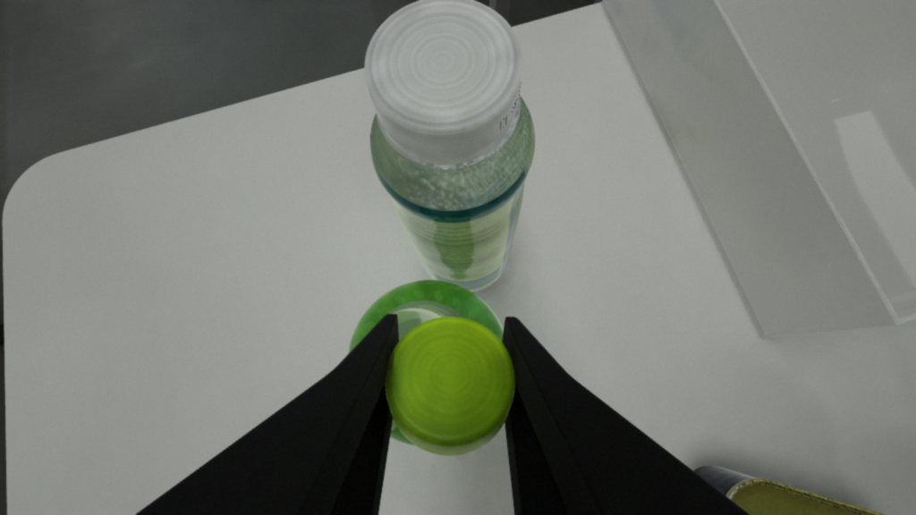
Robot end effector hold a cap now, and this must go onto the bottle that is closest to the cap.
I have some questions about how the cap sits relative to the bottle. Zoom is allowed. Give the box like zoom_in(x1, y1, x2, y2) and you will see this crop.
zoom_in(290, 225, 580, 515)
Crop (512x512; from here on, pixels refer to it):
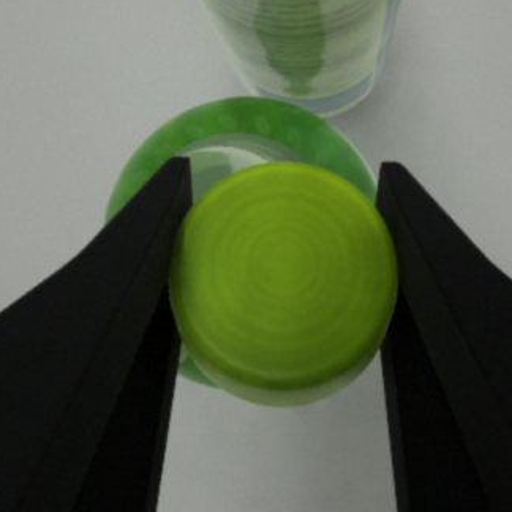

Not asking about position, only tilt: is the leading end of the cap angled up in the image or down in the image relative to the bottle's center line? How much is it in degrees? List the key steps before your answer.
Leading end at [283, 290]
10 mm back along its center line: [283, 267]
If it were straight, that would be at [277, 294]
The difference has a component of 26.5 px up in the image
At about 8.16 px/mm, that's 26.5 / 8.16 = 3.2 mm
Its tail end leans asin(3.2 / 10) = 19° that way, so its leading end points down in the image
=> 19 degrees down

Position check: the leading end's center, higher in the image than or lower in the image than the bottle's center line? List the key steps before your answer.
Leading end at [283, 290], bottle at [205, 232]
Gap along the axis ≈ 11.4 mm
Pushed straight on, it lands at [287, 286]
Its miss has a component of 53.8 px down in the image
Scale that way ≈ 6.63 px/mm
Offset = 53.8 / 6.63 = 8.1 mm
=> Lower

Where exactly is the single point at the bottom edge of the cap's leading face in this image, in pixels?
[282, 408]

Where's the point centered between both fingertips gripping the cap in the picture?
[284, 189]

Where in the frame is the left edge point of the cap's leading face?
[174, 287]

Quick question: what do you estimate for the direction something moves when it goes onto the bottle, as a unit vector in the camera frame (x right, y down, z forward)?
[0.05, 0.25, 0.97]

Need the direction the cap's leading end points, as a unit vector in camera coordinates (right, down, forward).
[-0.02, 0.55, 0.84]

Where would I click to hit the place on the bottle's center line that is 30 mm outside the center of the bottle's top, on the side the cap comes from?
[164, 226]
